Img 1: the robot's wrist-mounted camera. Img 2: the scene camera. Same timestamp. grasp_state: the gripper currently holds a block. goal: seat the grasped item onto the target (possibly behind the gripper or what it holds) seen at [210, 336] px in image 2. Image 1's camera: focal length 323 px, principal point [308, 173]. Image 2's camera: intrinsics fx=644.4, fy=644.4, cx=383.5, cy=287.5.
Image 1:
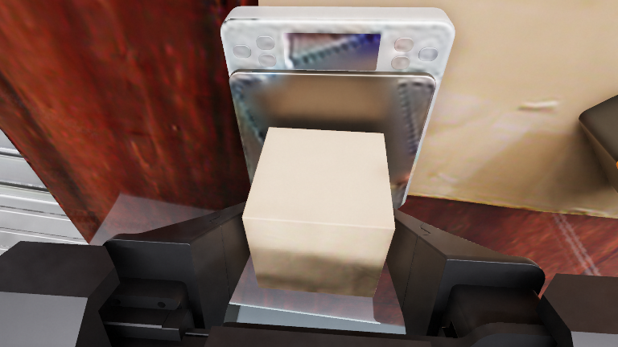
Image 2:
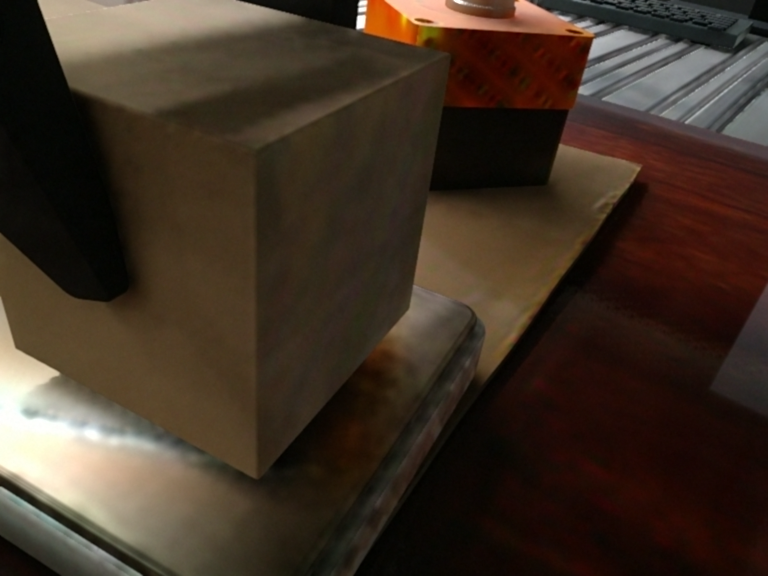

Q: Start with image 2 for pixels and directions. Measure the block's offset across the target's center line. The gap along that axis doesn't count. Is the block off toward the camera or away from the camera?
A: toward the camera

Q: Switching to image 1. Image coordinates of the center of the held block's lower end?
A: [323, 171]

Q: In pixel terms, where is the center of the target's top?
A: [328, 153]

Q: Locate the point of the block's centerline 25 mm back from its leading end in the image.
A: [321, 204]

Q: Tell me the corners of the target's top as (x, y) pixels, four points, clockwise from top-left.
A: [225, 71], [440, 75], [400, 211], [253, 205]

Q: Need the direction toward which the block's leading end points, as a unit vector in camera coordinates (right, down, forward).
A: [0.09, -0.70, 0.71]

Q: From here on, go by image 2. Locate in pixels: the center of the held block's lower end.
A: [229, 327]

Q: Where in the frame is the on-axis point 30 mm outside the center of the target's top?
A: [207, 222]

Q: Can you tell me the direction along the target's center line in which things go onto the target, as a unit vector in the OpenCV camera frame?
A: [-0.12, 0.82, 0.56]

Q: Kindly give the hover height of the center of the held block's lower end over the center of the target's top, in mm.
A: 7

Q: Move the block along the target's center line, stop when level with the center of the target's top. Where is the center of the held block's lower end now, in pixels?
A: [230, 352]

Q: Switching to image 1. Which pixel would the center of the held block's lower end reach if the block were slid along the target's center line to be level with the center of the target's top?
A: [324, 162]

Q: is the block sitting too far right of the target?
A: no
